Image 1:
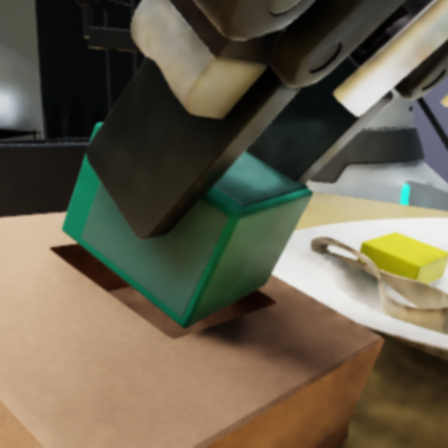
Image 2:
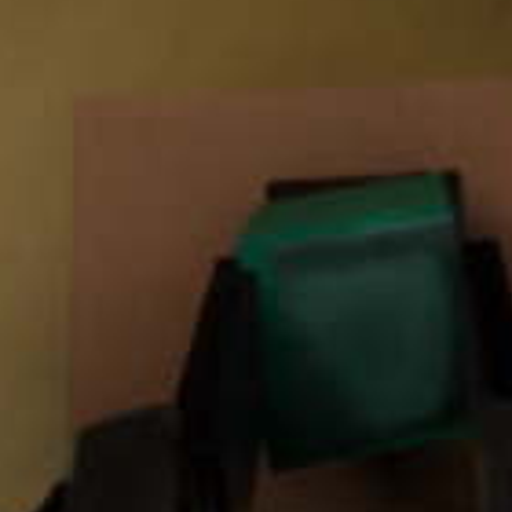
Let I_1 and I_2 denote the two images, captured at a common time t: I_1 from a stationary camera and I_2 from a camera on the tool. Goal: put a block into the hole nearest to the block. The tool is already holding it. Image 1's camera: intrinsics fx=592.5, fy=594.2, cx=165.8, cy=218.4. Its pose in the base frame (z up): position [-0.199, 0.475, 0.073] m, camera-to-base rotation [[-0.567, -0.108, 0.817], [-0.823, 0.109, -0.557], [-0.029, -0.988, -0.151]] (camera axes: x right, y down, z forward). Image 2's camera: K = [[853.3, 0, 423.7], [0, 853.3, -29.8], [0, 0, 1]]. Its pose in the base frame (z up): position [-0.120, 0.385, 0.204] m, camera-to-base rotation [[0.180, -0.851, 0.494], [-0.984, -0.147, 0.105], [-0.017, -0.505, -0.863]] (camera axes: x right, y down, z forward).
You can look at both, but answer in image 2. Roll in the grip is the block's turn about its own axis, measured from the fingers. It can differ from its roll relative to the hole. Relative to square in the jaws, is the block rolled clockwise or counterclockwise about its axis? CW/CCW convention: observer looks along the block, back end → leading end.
counterclockwise

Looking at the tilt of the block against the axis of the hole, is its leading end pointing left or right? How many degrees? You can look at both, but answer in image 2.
right, 1°

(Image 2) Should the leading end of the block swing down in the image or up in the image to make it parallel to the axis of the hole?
down

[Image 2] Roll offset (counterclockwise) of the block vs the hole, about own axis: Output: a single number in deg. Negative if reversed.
+7

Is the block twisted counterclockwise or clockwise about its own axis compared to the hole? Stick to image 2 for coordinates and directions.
counterclockwise

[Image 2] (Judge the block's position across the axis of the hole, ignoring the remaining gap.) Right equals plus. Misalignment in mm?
-1 mm

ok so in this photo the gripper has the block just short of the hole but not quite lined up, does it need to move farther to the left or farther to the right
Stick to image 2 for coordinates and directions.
farther to the right
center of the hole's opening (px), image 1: (165, 275)
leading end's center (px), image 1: (167, 259)
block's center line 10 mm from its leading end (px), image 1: (183, 220)
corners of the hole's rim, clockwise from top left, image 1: (46, 247), (160, 231), (279, 302), (172, 340)
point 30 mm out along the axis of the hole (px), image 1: (203, 146)
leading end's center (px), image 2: (365, 283)
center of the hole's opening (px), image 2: (369, 281)
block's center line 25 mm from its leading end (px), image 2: (361, 337)
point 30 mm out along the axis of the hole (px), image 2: (369, 315)
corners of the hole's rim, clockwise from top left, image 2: (265, 181), (463, 169), (476, 385), (269, 401)
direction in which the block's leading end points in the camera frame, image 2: [-0.04, 0.04, 1.00]
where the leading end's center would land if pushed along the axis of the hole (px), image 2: (366, 279)
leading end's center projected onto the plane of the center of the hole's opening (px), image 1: (162, 275)
